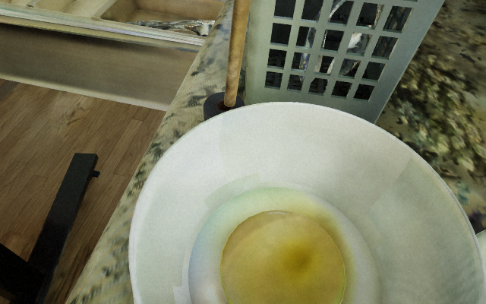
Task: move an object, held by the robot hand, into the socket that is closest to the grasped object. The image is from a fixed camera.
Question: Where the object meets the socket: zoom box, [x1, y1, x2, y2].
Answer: [190, 40, 310, 160]
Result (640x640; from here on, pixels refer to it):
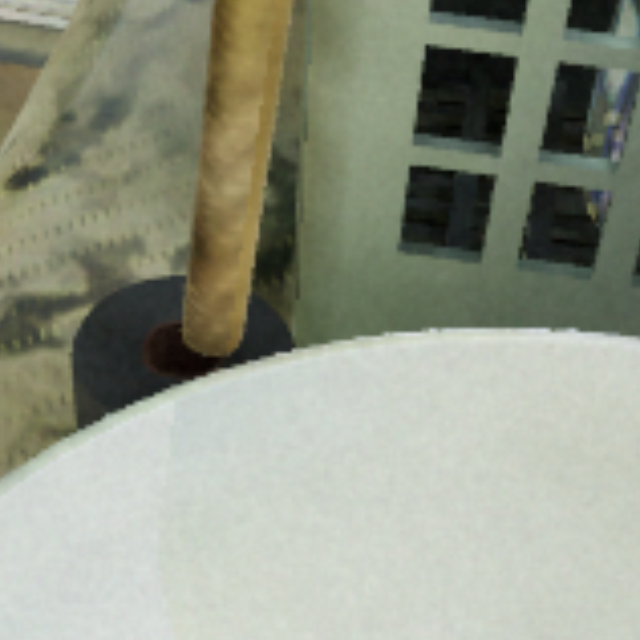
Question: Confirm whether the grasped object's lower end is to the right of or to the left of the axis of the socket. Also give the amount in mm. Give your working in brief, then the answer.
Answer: Leading end at [211, 335], socket at [184, 349]
Gap along the axis ≈ 10.0 mm
Pushed straight in, it lands at [210, 417]
Its miss has a component of 26.9 px right
Scale that way ≈ 10.96 px/mm
Offset = 26.9 / 10.96 = 2.5 mm
Answer: 2.5 mm right
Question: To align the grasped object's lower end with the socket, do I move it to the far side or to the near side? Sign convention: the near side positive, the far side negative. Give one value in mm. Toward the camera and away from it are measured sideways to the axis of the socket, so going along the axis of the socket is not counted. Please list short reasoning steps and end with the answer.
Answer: Leading end at [211, 335], socket at [184, 349]
Gap along the axis ≈ 10.0 mm
Pushed straight in, it lands at [210, 417]
Its miss has a component of 67.4 px to the near side
Scale that way ≈ 7.75 px/mm
Offset = 67.4 / 7.75 = 8.7 mm
Answer: -8.7
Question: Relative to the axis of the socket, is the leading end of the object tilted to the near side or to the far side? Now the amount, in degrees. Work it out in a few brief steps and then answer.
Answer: If it were straight, the object would be seen about 47° from end-on
It's seen about 37° from end-on
Its rear end leans 47 - 37 = 10° to the near side, so its leading end points to the far side
Answer: 10 degrees to the far side
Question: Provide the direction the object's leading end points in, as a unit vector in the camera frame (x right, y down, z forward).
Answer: [-0.11, 0.46, 0.88]
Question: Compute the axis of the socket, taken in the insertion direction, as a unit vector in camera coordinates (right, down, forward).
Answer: [-0.04, 0.62, 0.78]
